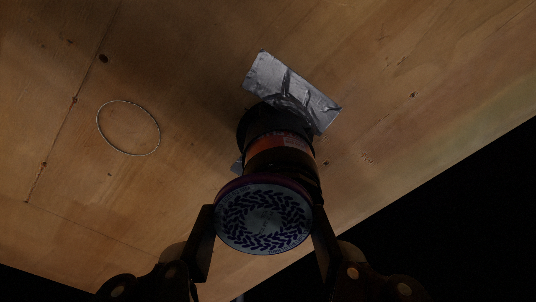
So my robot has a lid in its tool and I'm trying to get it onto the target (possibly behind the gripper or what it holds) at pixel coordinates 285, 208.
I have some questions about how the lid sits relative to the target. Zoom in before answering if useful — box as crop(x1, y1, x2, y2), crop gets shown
crop(160, 52, 410, 302)
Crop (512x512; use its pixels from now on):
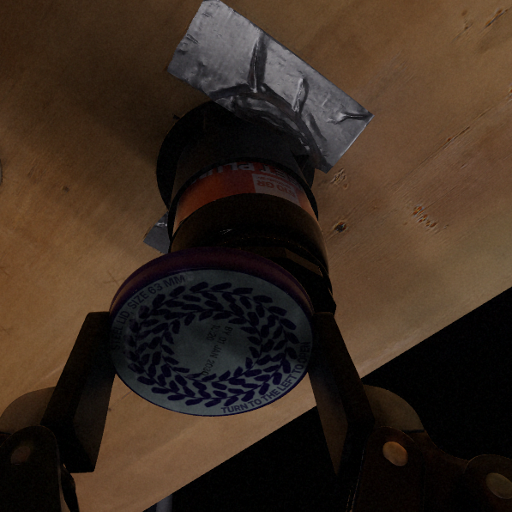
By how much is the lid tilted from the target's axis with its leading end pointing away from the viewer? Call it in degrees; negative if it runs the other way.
1
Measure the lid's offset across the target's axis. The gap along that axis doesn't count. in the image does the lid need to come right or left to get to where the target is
right
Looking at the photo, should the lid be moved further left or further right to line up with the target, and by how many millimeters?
Further right, 15.6 mm
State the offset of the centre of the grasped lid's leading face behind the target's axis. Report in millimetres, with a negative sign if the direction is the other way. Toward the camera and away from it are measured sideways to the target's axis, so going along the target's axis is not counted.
-10.8
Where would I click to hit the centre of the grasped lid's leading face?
(211, 330)
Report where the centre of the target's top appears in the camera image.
(256, 320)
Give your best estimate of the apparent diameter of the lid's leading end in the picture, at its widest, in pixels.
207 px
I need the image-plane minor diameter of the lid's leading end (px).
152 px
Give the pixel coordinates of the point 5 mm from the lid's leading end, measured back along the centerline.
(211, 342)
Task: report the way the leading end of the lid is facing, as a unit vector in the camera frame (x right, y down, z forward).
[-0.01, -0.46, 0.89]
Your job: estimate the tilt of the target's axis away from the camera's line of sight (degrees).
46 deg
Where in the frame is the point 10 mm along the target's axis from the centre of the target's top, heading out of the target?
(258, 341)
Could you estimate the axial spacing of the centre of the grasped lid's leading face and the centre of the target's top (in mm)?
13.9 mm
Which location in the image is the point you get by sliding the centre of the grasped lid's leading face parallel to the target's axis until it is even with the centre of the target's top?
(211, 301)
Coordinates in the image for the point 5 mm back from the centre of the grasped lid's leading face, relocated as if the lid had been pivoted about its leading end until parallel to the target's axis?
(211, 343)
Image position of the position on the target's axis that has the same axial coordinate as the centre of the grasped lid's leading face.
(260, 350)
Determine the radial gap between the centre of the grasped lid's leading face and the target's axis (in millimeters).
19.0 mm
